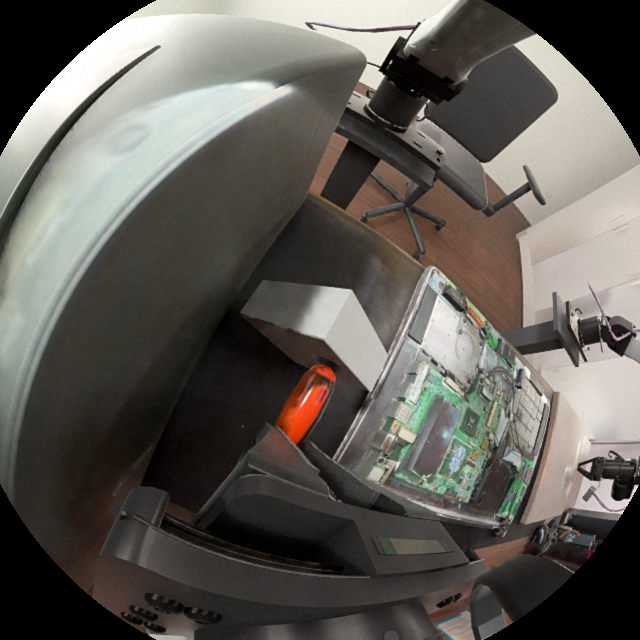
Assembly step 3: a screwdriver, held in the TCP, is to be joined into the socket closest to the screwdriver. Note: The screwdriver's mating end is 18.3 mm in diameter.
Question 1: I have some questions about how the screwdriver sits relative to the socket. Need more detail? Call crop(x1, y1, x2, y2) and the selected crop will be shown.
crop(230, 330, 360, 460)
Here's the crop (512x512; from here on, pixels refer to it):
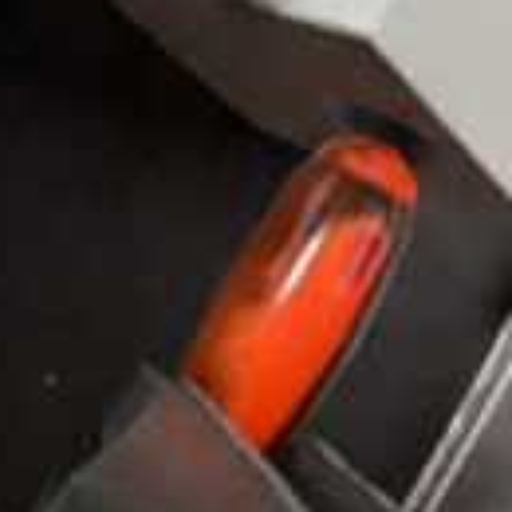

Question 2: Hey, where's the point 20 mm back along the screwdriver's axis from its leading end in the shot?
[309, 278]

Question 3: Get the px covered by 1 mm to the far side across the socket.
1.5

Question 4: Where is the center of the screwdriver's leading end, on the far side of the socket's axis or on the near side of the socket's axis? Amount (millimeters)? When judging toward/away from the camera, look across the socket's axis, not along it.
Can't tell exactly from this view: somewhere between 10 mm to the near side and 1 mm to the far side. I'd look again from closer, or from another side.

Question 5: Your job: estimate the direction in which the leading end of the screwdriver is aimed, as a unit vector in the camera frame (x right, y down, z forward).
[0.48, -0.81, 0.33]

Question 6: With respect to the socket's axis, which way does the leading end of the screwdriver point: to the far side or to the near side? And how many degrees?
0.5° to the near side

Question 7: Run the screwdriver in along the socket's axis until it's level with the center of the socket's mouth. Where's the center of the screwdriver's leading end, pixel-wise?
[390, 132]

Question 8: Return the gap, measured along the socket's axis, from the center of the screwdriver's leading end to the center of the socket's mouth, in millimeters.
2

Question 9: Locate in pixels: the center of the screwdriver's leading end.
[382, 147]

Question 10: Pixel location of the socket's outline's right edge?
[454, 171]

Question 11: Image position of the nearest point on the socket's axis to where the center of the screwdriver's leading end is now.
[381, 150]

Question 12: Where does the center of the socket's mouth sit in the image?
[389, 136]

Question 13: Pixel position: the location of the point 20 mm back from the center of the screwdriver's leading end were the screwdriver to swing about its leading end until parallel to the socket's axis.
[309, 278]

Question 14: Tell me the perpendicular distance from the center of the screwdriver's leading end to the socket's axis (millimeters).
2
